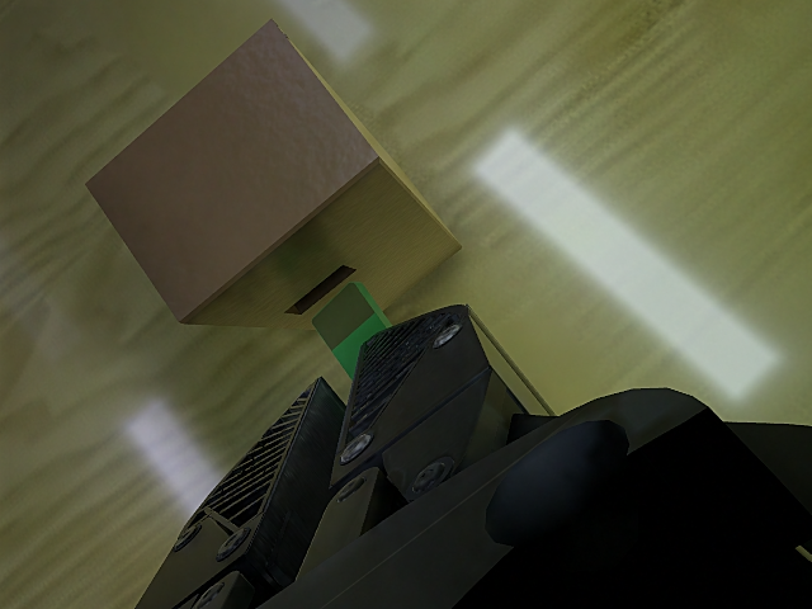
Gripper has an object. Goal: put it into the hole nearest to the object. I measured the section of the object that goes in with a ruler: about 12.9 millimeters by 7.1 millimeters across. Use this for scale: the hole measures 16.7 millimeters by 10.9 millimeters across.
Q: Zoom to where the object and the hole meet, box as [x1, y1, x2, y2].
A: [220, 210, 390, 380]
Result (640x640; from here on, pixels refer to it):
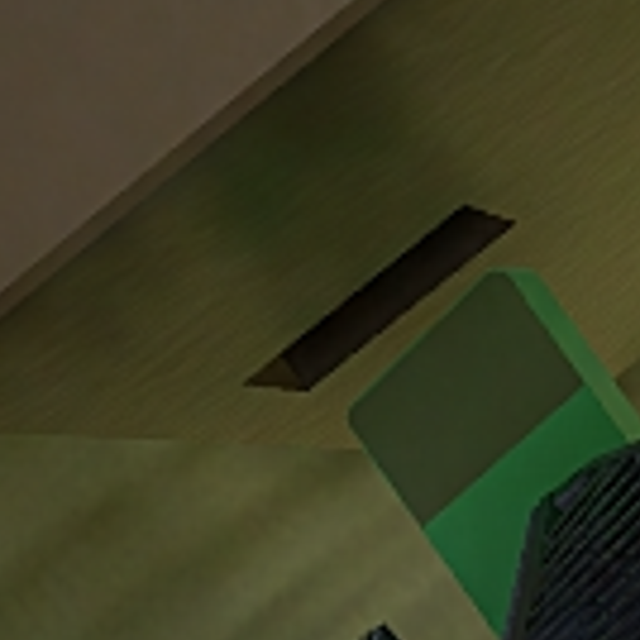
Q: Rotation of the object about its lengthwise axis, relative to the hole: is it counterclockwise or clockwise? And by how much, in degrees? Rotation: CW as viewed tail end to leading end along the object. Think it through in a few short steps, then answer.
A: Across its leading end, its midline runs from [352, 382] to [514, 260]
Matched to the hole, that would run from [351, 382] to [515, 260]
So it's rolled about 1° counterclockwise
Final answer: counterclockwise, 1 degree
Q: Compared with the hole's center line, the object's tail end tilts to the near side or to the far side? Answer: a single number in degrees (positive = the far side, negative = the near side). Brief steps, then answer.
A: If it were straight, the object would be seen about 76° from end-on
It's seen about 83° from end-on
Its tail end leans 83 - 76 = 7° to the far side, so its leading end points to the near side
Final answer: 7
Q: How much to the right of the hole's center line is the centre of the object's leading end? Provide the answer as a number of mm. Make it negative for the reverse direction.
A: 1.7
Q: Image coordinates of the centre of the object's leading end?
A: [433, 321]
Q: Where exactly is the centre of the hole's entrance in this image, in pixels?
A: [382, 301]
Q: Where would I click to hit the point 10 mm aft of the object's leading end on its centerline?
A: [532, 461]
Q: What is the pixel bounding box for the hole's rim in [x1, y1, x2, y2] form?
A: [240, 203, 517, 392]
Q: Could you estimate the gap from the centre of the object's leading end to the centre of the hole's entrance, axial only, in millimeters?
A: 2.8 mm
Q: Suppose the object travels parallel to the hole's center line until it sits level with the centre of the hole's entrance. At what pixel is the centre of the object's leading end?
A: [405, 283]
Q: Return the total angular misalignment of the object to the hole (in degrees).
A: 6 degrees
